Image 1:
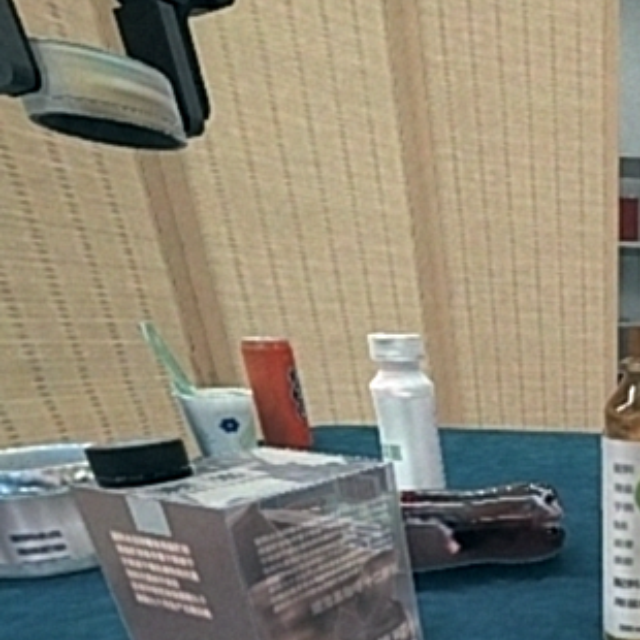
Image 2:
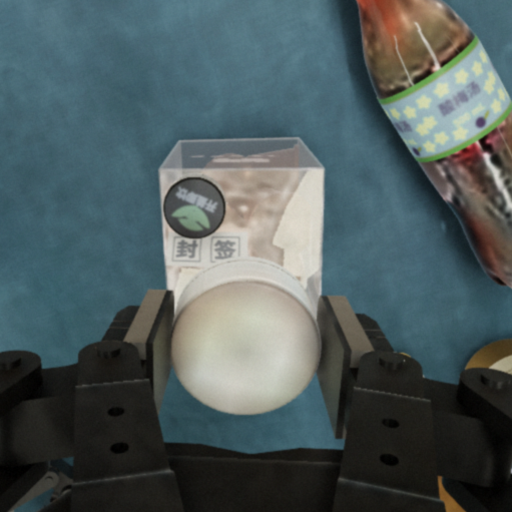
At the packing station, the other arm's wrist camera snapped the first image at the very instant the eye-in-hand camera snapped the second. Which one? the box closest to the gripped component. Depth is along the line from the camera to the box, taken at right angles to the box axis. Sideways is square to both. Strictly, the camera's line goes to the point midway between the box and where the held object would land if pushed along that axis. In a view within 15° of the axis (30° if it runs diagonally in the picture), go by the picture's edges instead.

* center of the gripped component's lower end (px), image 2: [243, 321]
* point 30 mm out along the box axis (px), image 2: [244, 269]
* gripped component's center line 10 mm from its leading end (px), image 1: [102, 97]
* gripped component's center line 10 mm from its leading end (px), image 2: [244, 336]
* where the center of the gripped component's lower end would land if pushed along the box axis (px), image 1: [213, 468]
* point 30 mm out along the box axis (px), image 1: [227, 399]
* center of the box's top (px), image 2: [243, 248]
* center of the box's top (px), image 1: [247, 471]
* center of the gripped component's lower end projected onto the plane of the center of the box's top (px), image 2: [238, 216]
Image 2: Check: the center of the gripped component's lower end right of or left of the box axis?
left
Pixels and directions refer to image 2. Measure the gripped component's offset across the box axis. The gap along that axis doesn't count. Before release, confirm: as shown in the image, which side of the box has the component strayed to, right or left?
Left
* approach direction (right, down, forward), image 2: [0.01, -0.35, 0.94]
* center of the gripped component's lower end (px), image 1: [113, 133]
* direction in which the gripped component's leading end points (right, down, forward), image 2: [0.02, -0.33, 0.94]
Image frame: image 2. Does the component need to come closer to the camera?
No.
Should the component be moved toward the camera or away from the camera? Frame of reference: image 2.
away from the camera
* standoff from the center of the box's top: 120 mm
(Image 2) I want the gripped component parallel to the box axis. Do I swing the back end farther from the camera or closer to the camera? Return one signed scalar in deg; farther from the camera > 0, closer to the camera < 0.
1
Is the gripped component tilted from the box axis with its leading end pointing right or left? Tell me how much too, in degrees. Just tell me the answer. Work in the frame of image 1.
1° right
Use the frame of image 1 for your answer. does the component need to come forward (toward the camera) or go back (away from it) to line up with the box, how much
forward, 13 mm
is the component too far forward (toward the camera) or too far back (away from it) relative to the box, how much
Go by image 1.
too far back, 13 mm
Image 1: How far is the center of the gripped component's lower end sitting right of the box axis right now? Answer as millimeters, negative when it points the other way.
-11
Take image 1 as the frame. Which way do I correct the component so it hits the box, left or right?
right
